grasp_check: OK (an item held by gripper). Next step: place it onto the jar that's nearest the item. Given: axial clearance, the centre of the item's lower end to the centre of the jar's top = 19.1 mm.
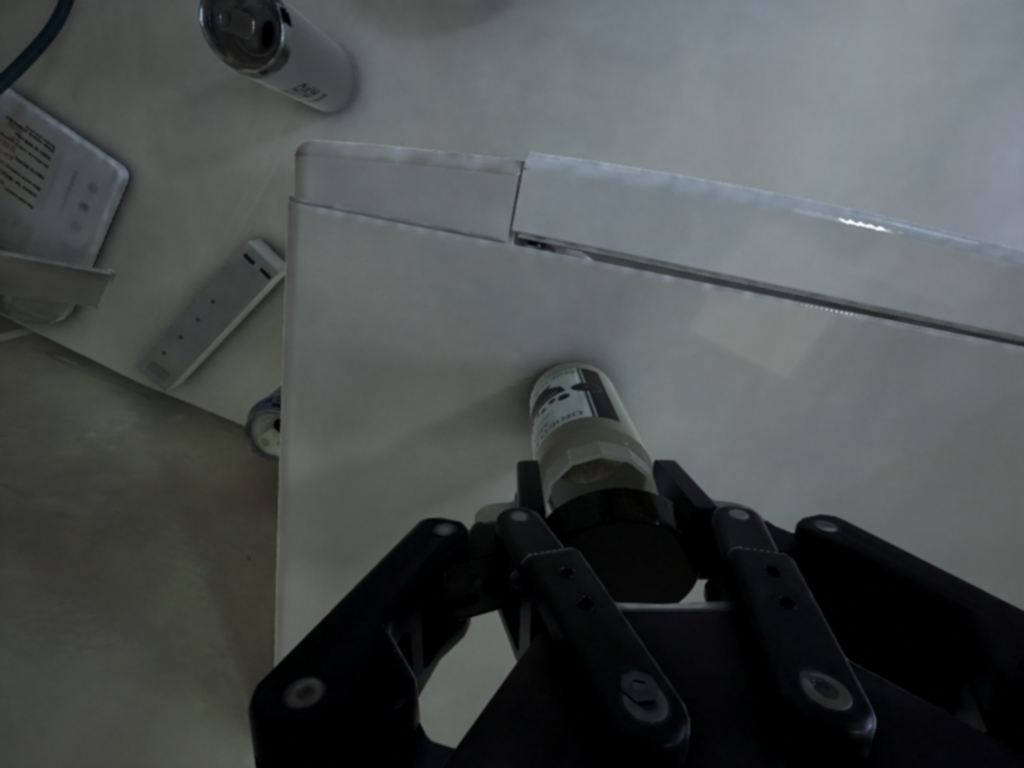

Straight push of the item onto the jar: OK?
No. Tilt the item's back end 10 deg to the near side, pivoting on its leading end. Then guide it straight on.
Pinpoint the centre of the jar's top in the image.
(601,505)
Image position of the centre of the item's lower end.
(611,543)
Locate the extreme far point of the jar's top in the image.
(613,551)
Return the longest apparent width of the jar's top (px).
117 px
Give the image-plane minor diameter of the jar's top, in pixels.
97 px
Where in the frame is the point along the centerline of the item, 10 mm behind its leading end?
(617,572)
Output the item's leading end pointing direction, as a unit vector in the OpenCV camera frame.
[-0.01, -0.52, 0.85]
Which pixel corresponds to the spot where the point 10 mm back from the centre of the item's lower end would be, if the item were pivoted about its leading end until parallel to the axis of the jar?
(617,567)
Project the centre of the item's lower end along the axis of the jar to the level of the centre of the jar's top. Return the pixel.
(600,504)
